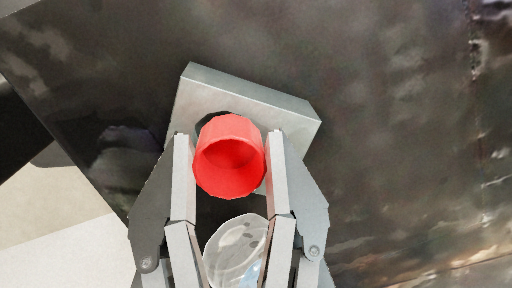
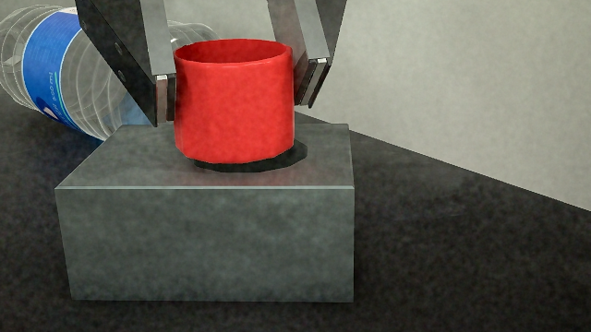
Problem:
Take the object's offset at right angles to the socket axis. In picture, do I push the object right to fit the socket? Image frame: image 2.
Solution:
Yes
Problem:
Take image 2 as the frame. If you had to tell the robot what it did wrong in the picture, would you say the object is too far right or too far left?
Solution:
I'd say it's too far left.
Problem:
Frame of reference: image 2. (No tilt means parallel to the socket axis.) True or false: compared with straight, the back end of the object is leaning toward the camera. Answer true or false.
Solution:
true
